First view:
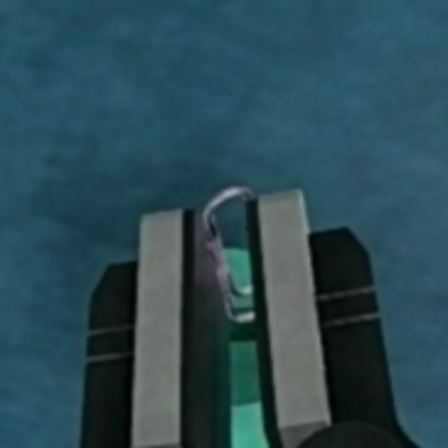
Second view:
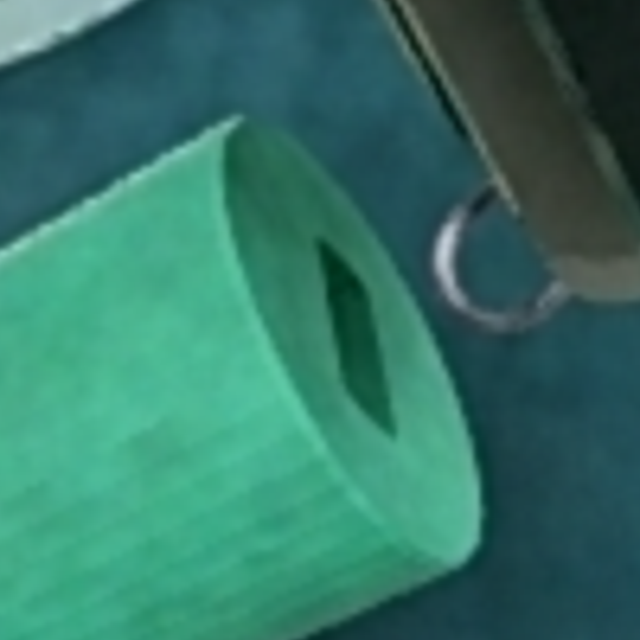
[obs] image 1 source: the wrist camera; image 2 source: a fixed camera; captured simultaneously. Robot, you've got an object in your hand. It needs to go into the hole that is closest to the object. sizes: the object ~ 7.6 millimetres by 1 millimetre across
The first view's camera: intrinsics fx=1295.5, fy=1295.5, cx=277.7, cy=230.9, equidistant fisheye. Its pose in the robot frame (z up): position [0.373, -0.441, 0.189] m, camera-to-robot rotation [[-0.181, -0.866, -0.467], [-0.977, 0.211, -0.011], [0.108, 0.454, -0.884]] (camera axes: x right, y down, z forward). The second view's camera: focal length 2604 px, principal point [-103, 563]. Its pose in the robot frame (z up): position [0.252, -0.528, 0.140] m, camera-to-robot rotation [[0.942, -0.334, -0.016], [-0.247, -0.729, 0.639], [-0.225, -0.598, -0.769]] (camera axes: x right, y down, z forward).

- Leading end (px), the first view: [258, 315]
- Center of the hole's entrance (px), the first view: [228, 324]
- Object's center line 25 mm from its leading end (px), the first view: [225, 212]
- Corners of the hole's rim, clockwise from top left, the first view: [183, 308], [270, 306], [273, 340], [185, 342]
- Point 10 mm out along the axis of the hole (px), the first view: [231, 283]
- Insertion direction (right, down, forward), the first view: [-0.08, 0.61, 0.79]
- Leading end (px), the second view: [445, 306]
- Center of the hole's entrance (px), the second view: [356, 337]
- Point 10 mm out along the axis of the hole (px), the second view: [520, 253]
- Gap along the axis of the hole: 6 mm
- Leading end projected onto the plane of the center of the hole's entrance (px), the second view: [339, 360]
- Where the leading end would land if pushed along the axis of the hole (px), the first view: [255, 340]

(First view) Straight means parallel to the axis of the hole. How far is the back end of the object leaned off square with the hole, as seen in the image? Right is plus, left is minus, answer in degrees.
-13°

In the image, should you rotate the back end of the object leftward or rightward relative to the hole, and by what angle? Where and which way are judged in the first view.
Rightward, 13°

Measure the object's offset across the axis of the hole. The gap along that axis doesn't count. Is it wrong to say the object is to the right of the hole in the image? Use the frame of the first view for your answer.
No

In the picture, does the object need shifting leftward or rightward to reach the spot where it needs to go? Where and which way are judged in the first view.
It needs shifting leftward.

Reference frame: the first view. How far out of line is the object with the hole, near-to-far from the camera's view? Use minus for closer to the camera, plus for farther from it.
-2 mm

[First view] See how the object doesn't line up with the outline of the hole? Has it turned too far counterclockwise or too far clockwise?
counterclockwise

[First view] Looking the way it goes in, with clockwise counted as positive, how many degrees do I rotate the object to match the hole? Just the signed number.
+23

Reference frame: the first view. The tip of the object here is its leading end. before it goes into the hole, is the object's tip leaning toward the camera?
no

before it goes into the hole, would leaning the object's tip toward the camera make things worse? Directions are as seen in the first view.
no
